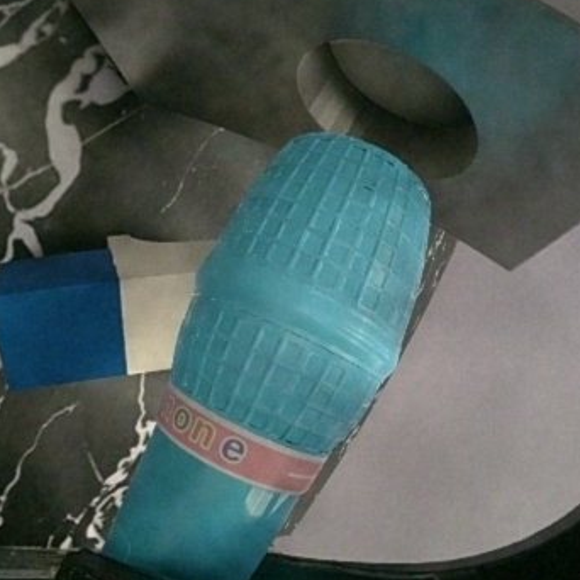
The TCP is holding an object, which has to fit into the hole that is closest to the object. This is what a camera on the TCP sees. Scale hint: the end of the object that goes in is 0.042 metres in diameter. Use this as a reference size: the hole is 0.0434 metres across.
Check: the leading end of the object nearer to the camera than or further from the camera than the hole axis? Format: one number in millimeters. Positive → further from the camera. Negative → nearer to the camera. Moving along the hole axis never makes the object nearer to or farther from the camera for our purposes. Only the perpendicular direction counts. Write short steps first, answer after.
Leading end at [359, 175], hole at [384, 116]
Gap along the axis ≈ 12.5 mm
Pushed straight in, it lands at [380, 136]
Its miss has a component of 19.8 px further from the camera
Scale that way ≈ 2.37 px/mm
Offset = 19.8 / 2.37 = 8.4 mm
Answer: 8.4

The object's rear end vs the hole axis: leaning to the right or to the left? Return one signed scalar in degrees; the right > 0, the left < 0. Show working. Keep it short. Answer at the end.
Leading end at [359, 175]
50 mm back along its center line: [268, 376]
If it were straight, that would be at [249, 366]
The difference has a component of 21.8 px to the right
At about 4.76 px/mm, that's 21.8 / 4.76 = 4.6 mm
Its rear end leans asin(4.6 / 50) = 5° that way, so its leading end points to the left
Answer: 5

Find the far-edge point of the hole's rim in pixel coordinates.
[362, 157]

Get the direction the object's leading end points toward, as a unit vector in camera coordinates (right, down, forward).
[0.43, -0.90, -0.04]
